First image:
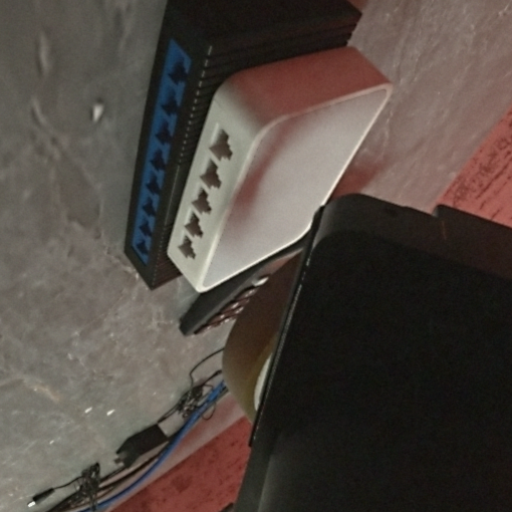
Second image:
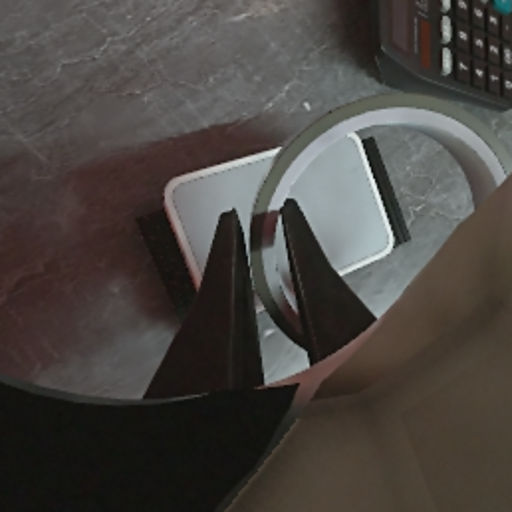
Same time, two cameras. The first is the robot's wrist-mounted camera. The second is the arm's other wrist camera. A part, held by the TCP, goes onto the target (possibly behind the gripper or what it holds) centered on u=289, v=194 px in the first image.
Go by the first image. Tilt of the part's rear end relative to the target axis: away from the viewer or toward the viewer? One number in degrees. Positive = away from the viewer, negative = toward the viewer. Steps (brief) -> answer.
If it were straight, the part would be seen about 82° from end-on
It's seen about 60° from end-on
Its rear end leans 82 - 60 = 22° toward the viewer, so its leading end points away from the viewer
Final answer: -22
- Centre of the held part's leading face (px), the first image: [331, 320]
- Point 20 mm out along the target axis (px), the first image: [322, 231]
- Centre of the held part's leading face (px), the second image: [375, 234]
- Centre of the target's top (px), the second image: [291, 219]
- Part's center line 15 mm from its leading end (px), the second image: [391, 245]
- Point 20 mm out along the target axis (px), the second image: [306, 214]
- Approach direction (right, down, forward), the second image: [-0.33, 0.04, 0.94]
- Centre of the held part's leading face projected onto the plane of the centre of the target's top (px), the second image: [323, 241]
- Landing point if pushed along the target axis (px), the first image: [252, 226]
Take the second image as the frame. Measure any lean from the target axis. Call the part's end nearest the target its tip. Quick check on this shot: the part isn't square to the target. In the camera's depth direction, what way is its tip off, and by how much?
Away from the camera, 16°
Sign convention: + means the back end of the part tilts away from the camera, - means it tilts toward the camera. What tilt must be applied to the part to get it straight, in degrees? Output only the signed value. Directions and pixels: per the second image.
+16
